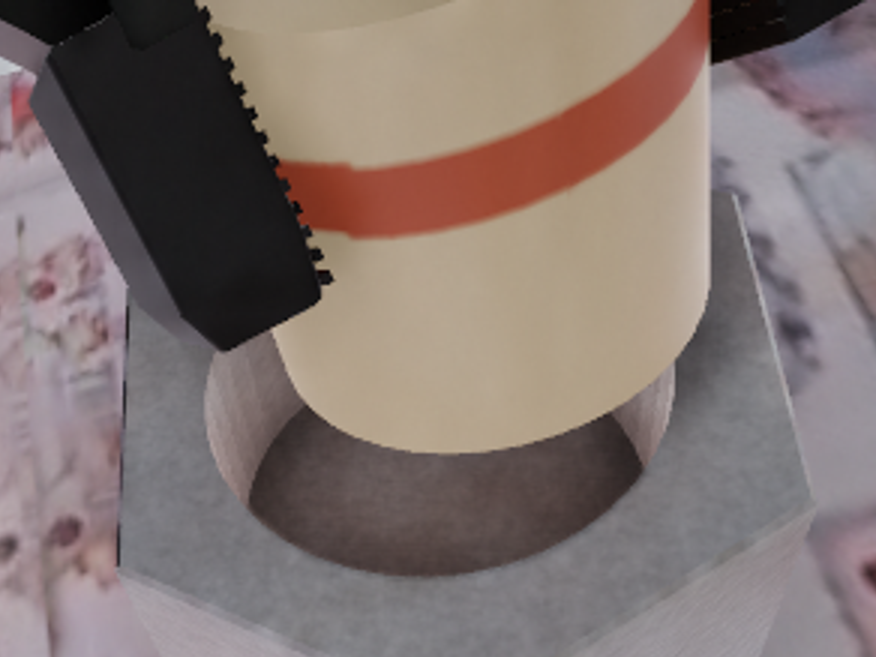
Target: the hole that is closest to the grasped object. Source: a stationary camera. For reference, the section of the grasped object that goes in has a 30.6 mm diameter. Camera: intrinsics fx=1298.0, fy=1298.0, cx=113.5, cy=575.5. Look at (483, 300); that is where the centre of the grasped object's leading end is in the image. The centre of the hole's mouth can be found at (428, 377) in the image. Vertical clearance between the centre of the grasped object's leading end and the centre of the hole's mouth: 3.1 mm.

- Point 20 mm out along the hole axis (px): (411, 182)
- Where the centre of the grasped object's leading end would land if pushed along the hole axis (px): (484, 327)
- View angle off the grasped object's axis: 49 degrees

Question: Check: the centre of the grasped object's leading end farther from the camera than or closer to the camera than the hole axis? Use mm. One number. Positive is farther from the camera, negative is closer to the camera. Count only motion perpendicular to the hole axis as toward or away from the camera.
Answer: +4.2

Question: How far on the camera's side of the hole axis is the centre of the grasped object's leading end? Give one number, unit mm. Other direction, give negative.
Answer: -4.2
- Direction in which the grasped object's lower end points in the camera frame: [0.35, 0.60, 0.72]
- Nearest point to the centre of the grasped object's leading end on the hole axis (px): (426, 351)
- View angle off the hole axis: 37 degrees
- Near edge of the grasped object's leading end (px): (490, 452)

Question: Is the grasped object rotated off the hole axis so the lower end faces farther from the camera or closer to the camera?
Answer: Closer

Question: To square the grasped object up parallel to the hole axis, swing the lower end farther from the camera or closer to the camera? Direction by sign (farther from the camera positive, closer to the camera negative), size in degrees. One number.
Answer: +9
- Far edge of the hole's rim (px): (421, 207)

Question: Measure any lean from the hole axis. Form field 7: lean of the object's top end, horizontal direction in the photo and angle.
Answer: Left, 6°
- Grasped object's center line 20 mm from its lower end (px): (438, 58)
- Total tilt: 11 degrees
